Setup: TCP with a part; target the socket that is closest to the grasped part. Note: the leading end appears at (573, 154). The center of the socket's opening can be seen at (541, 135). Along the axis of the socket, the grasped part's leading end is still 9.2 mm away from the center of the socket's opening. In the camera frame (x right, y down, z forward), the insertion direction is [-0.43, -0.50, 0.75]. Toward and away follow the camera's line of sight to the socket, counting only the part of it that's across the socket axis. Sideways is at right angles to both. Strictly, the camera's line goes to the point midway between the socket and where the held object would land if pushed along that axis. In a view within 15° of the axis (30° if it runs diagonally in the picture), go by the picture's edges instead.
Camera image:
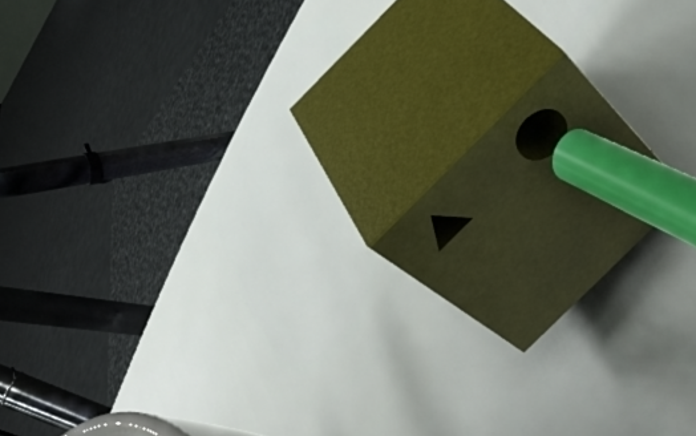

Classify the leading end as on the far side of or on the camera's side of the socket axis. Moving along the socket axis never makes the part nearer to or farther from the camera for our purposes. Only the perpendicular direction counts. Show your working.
Leading end at (573, 154), socket at (541, 135)
Gap along the axis ≈ 9.2 mm
Pushed straight in, it lands at (544, 125)
Its miss has a component of 5.6 px towards the camera
Scale that way ≈ 4.82 px/mm
Offset = 5.6 / 4.82 = 1.2 mm
Answer: camera's side
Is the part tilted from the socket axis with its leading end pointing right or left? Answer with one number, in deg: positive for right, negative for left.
-14
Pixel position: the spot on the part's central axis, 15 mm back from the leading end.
(646, 189)
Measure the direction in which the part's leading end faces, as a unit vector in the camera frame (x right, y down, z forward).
[-0.60, -0.32, 0.73]
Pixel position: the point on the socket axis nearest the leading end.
(570, 165)
